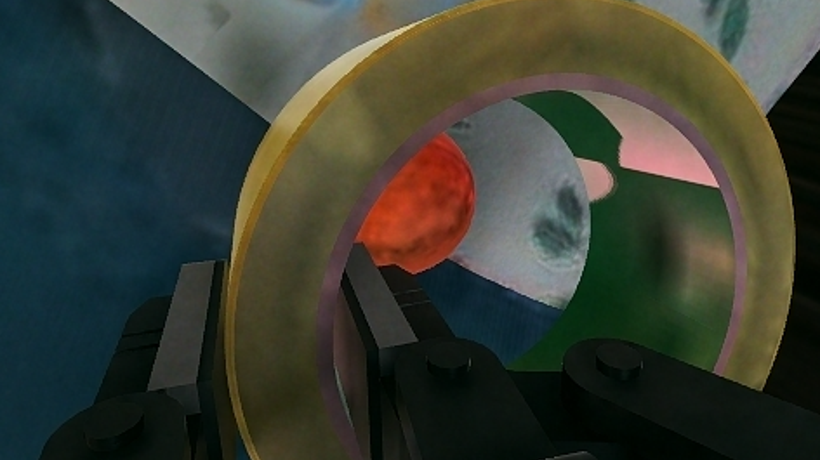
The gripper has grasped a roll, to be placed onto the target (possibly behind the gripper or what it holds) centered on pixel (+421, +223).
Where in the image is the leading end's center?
[458, 242]

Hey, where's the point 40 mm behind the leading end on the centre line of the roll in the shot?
[537, 301]

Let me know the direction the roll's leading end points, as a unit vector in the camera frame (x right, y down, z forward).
[-0.31, -0.17, 0.94]

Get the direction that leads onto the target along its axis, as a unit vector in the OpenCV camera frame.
[-0.33, -0.31, 0.89]

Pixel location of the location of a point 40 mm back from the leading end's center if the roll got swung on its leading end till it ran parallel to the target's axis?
[539, 330]

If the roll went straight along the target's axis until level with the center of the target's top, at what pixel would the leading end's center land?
[433, 215]

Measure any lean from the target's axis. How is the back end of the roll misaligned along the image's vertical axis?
Tilted up

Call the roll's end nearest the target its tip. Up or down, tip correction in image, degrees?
Up 8°

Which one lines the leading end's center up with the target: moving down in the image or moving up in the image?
down

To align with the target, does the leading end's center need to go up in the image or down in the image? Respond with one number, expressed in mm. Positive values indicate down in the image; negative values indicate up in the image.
2.0

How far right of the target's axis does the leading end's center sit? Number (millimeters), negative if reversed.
3.4

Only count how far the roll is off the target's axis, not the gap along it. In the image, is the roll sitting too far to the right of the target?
Yes
